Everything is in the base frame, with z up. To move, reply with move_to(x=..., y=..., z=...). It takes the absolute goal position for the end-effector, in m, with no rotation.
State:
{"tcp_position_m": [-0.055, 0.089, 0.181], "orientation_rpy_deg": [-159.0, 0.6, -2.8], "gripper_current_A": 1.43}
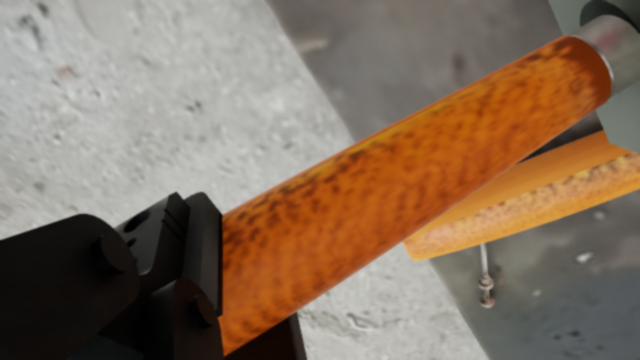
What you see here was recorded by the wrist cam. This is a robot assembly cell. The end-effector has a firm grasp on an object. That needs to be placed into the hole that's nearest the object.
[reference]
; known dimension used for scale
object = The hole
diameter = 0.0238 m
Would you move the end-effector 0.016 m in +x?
move_to(x=-0.039, y=0.089, z=0.181)
